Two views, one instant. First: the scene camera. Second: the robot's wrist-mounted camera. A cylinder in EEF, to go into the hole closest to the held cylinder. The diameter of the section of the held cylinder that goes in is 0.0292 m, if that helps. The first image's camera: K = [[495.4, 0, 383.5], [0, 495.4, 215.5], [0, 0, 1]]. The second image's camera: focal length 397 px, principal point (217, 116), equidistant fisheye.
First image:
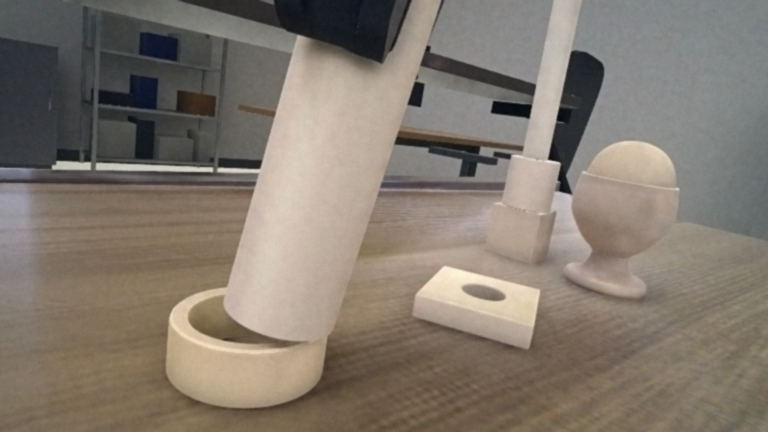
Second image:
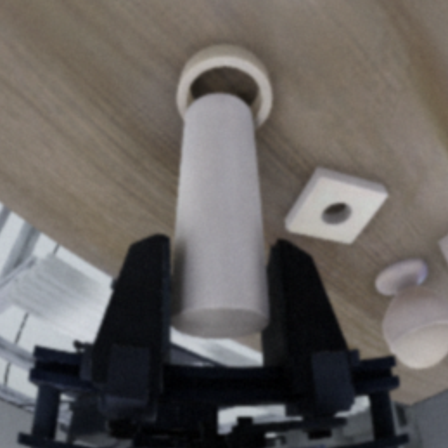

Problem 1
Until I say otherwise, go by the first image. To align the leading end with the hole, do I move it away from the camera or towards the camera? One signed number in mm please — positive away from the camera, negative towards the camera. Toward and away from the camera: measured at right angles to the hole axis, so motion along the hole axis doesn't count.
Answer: 4.1

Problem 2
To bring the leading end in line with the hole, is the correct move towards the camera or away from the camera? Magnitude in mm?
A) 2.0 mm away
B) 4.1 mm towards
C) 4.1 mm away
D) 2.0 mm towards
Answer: C

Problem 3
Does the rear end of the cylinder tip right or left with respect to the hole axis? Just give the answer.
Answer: right

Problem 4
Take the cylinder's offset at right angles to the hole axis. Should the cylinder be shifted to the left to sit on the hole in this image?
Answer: Yes

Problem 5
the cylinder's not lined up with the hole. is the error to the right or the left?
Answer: to the right
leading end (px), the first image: (279, 312)
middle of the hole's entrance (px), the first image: (252, 313)
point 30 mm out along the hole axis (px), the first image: (264, 204)
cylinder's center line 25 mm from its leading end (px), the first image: (306, 223)
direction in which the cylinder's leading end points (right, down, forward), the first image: [-0.31, 0.93, 0.18]
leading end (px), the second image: (218, 119)
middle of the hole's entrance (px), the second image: (224, 101)
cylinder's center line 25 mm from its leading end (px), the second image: (219, 162)
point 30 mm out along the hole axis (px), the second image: (224, 141)
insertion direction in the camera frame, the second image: [0.01, -0.52, 0.86]
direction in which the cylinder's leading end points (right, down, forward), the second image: [-0.01, -0.65, 0.76]
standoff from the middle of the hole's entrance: 2.5 mm
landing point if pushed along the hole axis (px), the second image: (218, 116)
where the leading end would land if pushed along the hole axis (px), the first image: (278, 321)
